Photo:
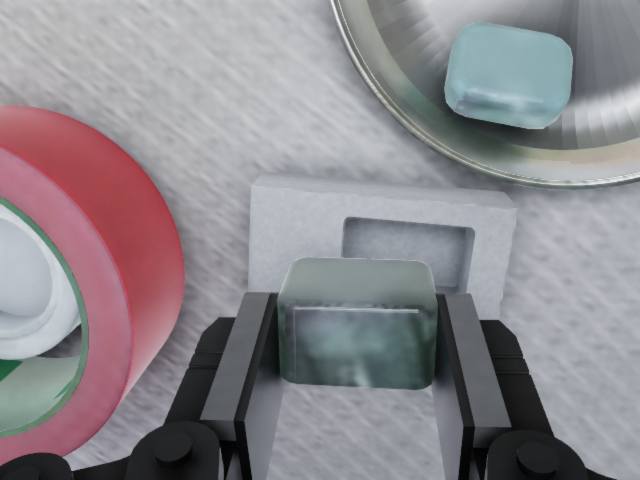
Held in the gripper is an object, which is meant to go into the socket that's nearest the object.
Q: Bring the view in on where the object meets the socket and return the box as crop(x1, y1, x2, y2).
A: crop(130, 20, 510, 400)
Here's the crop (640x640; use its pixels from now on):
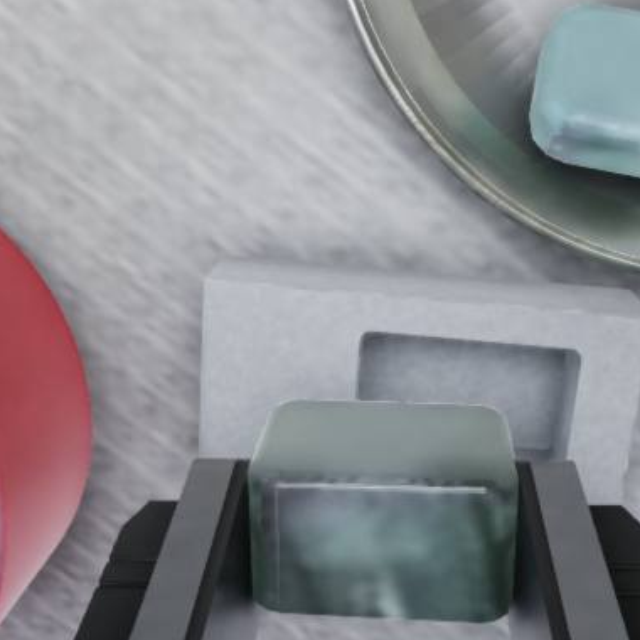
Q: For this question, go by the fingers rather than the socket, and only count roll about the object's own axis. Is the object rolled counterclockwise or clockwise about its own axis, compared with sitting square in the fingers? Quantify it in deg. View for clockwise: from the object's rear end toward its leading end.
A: clockwise, 1 deg
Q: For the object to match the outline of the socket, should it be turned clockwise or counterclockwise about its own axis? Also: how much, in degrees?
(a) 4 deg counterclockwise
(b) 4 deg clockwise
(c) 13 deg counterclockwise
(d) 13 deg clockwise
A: b
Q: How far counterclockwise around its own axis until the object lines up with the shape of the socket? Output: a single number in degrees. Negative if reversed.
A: -4
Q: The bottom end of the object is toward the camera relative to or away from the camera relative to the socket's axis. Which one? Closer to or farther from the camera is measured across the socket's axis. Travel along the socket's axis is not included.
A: toward
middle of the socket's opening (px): (462, 408)
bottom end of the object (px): (387, 461)
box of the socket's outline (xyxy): [349, 330, 583, 484]
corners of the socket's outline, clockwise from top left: (360, 330), (583, 350), (562, 484), (349, 463)
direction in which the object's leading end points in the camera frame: [0.10, -0.32, 0.94]
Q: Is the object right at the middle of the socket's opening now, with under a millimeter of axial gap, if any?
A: no
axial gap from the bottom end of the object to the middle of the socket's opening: 33.7 mm
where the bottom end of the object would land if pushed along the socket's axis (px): (393, 382)
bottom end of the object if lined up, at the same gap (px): (473, 493)
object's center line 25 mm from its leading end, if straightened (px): (380, 549)
